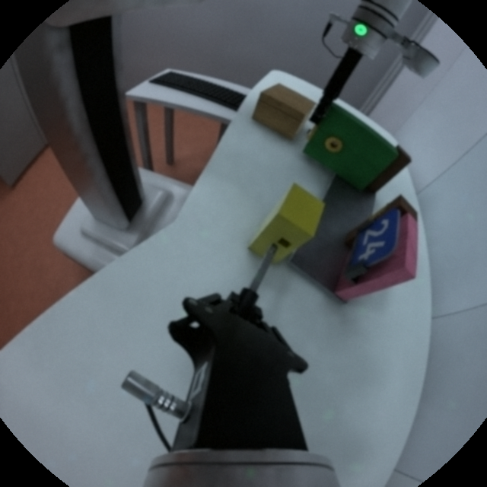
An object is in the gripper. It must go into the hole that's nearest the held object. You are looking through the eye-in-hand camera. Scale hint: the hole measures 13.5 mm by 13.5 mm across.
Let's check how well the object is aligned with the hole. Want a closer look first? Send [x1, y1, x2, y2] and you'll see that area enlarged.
[230, 190, 330, 290]
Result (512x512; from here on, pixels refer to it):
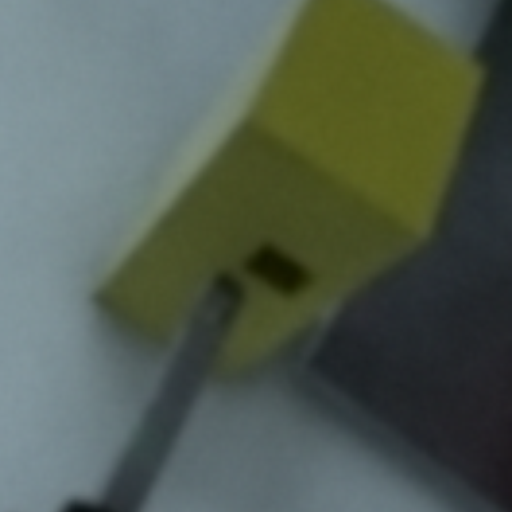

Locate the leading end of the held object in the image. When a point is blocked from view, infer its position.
[228, 280]

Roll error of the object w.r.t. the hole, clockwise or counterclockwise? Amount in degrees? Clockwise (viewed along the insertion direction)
Can't tell exactly from this view: probably between 26.0° clockwise and 18.0° counterclockwise. I'd look again from closer, or from another side.

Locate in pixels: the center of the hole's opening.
[279, 272]

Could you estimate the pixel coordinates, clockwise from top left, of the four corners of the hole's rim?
[239, 266], [266, 241], [320, 277], [290, 300]

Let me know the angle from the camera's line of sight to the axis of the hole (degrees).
57.6°

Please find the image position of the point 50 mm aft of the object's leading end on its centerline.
[124, 489]

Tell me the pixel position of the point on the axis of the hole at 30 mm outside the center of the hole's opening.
[222, 391]

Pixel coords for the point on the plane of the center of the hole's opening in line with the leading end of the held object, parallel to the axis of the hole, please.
[242, 252]
